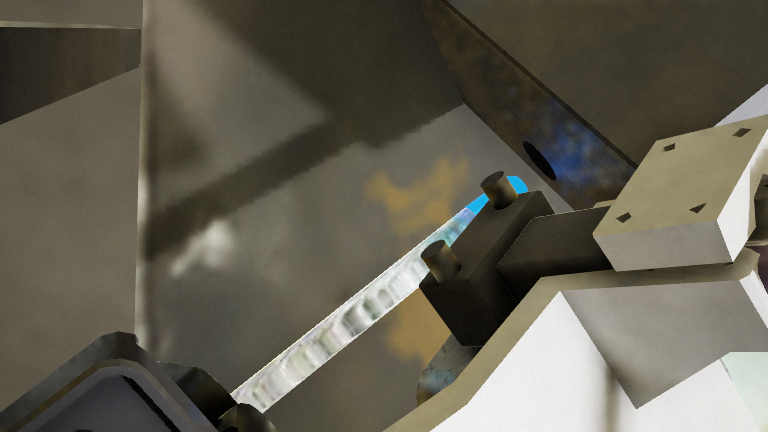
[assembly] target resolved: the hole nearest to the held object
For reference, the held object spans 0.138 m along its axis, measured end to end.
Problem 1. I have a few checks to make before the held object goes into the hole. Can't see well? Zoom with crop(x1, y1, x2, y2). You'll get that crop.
crop(410, 100, 590, 280)
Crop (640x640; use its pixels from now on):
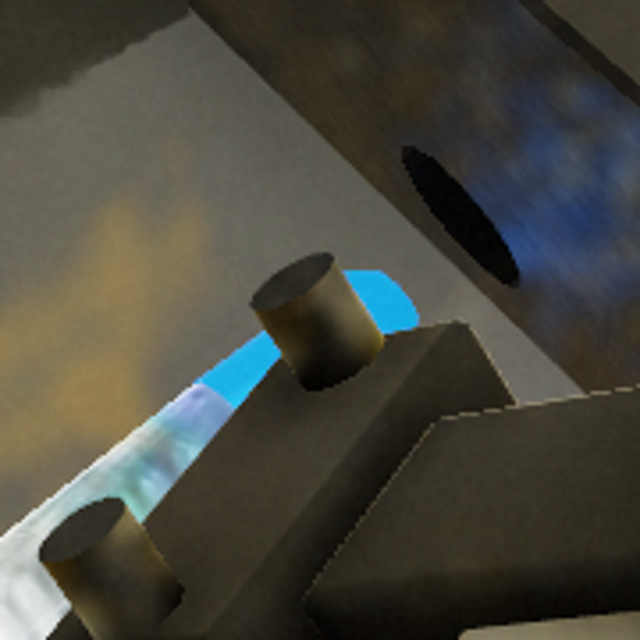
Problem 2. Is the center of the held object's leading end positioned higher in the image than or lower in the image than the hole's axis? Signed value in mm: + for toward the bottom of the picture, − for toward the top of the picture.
1.6
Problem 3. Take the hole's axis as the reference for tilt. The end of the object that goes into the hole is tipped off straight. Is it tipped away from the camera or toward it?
away
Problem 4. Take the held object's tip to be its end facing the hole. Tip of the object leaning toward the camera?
No
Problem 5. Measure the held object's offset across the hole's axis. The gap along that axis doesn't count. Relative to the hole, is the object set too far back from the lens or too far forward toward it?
Too far back from the lens, 2.6 mm.
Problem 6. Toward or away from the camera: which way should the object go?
Toward the camera
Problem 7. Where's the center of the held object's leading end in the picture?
(394, 298)
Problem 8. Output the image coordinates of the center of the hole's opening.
(460, 216)
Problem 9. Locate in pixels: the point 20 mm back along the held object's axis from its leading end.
(177, 472)
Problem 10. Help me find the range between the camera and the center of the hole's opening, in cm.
18.9 cm
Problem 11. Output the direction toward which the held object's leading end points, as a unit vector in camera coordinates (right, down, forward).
[0.78, -0.61, 0.14]
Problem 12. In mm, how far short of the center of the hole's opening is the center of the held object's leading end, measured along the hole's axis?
6.7 mm
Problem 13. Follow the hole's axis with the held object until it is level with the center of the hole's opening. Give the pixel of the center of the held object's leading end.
(468, 239)
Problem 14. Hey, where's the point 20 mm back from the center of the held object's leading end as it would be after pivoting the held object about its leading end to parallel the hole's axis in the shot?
(172, 474)
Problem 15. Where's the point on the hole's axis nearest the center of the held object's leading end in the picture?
(385, 275)
